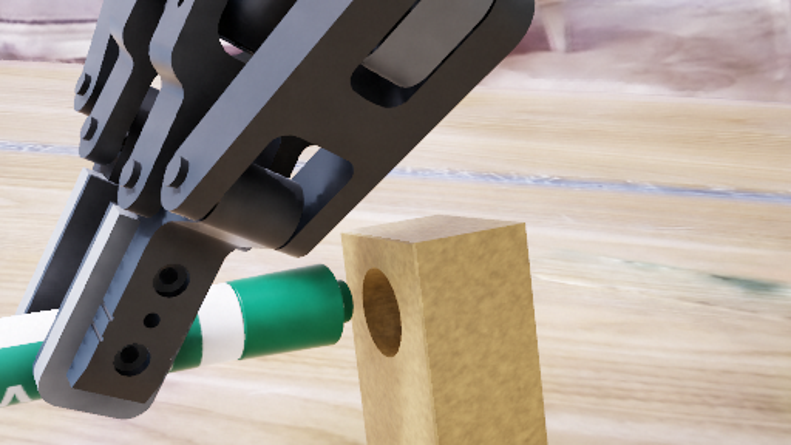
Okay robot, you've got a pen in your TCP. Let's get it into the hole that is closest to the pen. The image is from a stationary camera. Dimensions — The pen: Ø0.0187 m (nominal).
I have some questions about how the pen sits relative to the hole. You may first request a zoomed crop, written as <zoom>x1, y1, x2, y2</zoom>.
<zoom>90, 75, 460, 445</zoom>
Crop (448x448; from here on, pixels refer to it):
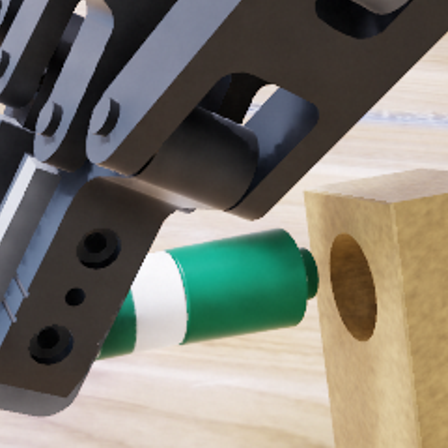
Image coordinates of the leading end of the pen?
[307, 273]
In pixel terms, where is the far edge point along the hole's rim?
[332, 291]
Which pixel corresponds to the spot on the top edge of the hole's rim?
[340, 233]
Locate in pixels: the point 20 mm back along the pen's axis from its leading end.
[208, 291]
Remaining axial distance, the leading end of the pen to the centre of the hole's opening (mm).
7 mm
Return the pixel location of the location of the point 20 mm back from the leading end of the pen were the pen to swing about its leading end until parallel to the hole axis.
[206, 294]
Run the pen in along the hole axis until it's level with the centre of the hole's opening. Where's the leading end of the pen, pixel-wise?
[339, 266]
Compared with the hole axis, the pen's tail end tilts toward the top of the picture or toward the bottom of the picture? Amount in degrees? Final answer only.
Up, 1.3°
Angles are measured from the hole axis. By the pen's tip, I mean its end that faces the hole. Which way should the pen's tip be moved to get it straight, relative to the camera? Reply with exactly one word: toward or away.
toward
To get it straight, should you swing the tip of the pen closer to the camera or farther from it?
closer
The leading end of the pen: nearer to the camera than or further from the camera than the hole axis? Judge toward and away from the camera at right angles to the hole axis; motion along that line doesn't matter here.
Further
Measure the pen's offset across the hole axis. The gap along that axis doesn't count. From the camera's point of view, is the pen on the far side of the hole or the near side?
The far side
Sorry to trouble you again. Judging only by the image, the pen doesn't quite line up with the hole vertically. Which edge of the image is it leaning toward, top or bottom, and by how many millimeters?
Top, 4 mm
